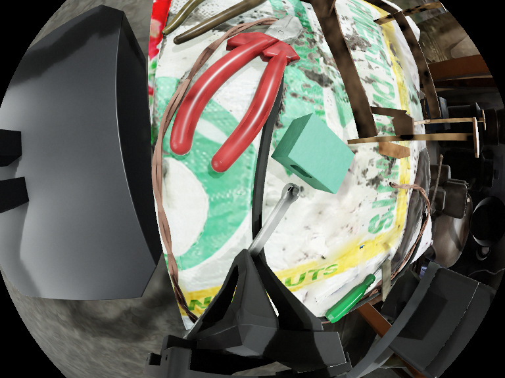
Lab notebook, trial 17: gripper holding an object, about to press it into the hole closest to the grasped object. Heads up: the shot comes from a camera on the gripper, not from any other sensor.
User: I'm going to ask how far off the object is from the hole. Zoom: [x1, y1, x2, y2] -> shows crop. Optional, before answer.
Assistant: [250, 140, 360, 250]
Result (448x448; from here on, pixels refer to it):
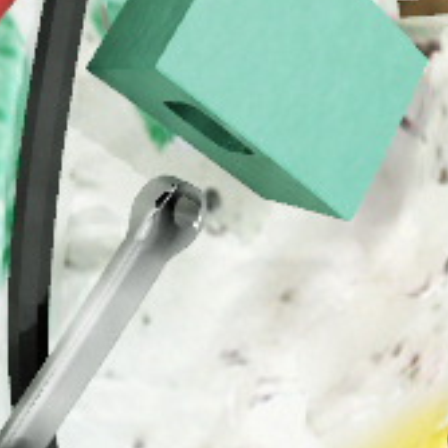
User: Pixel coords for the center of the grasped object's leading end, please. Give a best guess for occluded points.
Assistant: (188, 182)
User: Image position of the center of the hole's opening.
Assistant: (208, 128)
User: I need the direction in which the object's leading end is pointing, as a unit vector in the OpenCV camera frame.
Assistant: [0.53, -0.85, -0.02]
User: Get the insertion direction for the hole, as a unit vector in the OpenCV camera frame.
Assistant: [0.52, -0.86, 0.02]
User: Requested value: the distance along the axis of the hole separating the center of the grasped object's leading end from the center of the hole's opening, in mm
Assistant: 13
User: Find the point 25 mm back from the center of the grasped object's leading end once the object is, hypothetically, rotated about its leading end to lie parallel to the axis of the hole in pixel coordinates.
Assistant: (120, 295)
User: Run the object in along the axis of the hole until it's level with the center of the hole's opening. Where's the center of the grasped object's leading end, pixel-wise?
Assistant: (220, 125)
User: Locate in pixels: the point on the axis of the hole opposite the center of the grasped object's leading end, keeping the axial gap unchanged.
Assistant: (177, 182)
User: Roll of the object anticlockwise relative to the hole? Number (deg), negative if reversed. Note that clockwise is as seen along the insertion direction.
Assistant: -13
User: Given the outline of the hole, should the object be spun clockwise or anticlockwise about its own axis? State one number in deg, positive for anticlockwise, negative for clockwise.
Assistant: 13
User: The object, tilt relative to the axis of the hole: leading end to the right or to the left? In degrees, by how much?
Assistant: 1° right
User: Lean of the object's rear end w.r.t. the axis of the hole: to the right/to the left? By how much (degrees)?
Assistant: 1° left
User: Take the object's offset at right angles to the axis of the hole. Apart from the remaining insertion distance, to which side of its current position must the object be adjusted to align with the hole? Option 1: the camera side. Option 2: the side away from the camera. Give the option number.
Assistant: 2
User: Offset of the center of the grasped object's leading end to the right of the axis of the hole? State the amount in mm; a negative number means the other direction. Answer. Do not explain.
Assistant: 2
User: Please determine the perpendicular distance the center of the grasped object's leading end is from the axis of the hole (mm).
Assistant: 7
